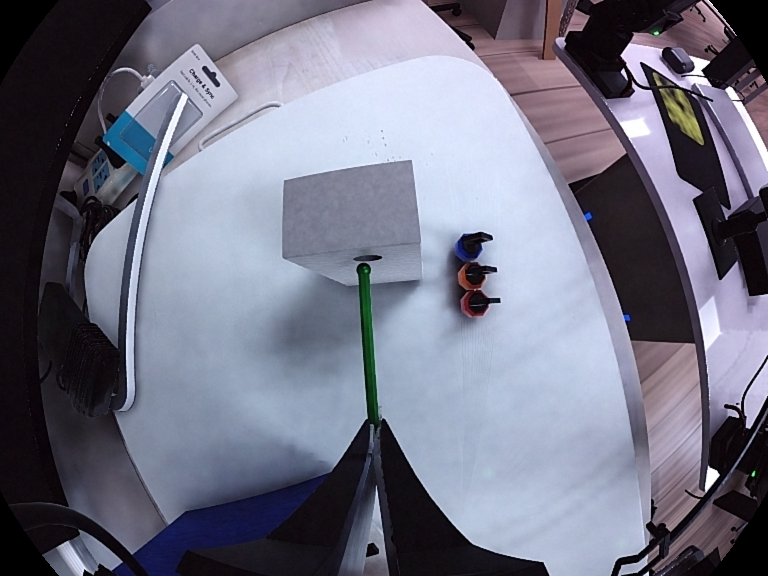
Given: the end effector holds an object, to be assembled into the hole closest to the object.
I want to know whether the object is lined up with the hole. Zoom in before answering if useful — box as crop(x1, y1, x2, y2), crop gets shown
crop(300, 240, 410, 350)
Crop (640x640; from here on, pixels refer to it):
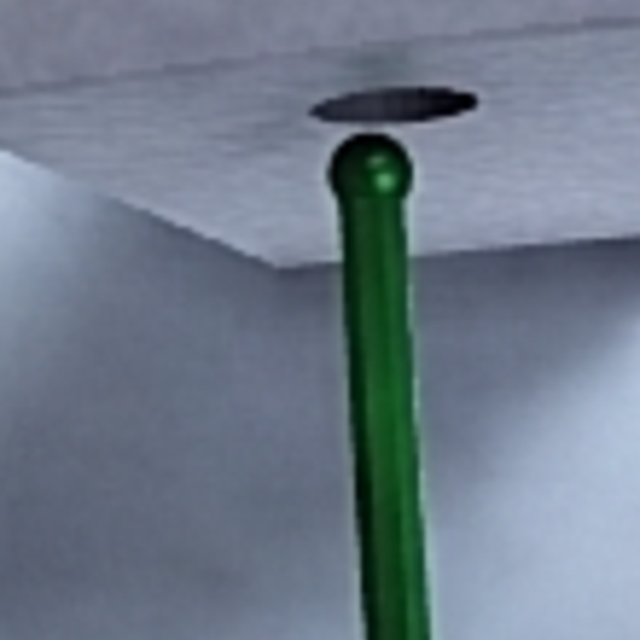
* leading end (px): [368, 132]
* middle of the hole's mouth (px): [395, 107]
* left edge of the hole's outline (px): [310, 112]
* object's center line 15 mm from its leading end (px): [381, 370]
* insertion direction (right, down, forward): [-0.07, -0.99, 0.11]
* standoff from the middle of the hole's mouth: 2 mm
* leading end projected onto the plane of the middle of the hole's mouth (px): [366, 96]
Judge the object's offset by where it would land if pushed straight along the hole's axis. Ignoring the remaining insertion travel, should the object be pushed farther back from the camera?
Yes.
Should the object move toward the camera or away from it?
away
